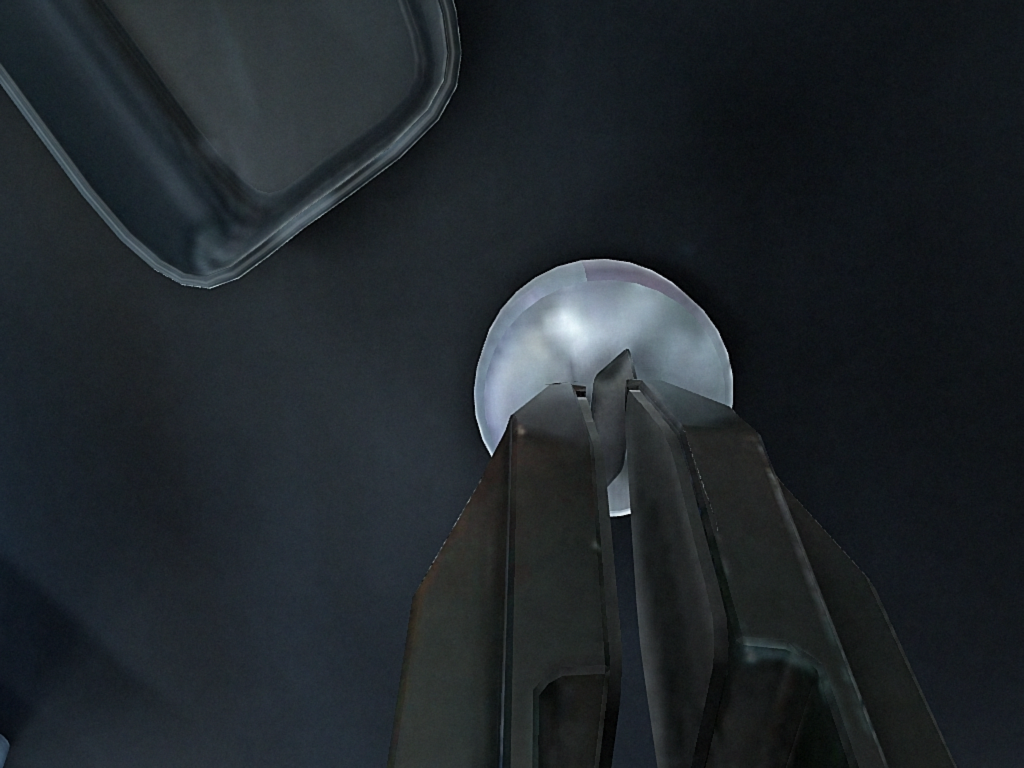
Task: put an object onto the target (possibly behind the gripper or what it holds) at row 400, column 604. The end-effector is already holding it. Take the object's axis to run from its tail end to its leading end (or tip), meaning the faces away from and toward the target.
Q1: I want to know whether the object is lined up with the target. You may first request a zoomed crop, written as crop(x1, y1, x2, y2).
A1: crop(320, 220, 790, 690)
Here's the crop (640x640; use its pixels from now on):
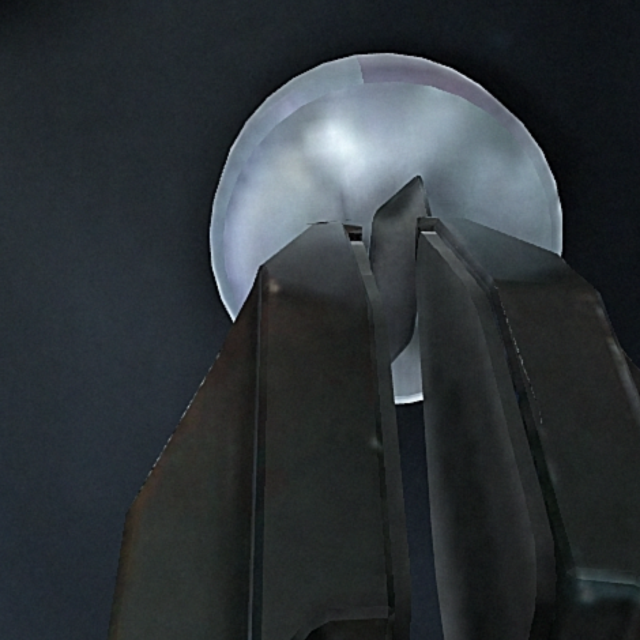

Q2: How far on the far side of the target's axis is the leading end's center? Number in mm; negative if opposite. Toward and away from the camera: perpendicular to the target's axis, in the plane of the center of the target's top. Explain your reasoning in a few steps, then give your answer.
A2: Leading end at (395, 272), target at (386, 245)
Gap along the axis ≈ 7.8 mm
Pushed straight on, it lands at (388, 249)
Its miss has a component of 5.2 px away from the camera
Scale that way ≈ 9.35 px/mm
Offset = 5.2 / 9.35 = 0.6 mm
Final answer: 0.6

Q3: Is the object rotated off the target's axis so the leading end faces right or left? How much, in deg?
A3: 6 deg left

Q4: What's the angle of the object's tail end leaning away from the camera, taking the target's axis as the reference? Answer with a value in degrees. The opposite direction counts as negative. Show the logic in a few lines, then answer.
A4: Leading end at (395, 272)
10 mm back along its center line: (407, 270)
If it were straight, that would be at (404, 305)
The difference has a component of 31.7 px toward the camera
At about 10.87 px/mm, that's 31.7 / 10.87 = 2.9 mm
Its tail end leans asin(2.9 / 10) = 17° that way, so its leading end points away from the camera
Final answer: -17
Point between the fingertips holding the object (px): (398, 241)
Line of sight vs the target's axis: 16 deg
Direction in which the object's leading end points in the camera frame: [0.01, 0.06, 1.00]
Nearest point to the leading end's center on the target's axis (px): (392, 267)
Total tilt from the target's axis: 18 deg
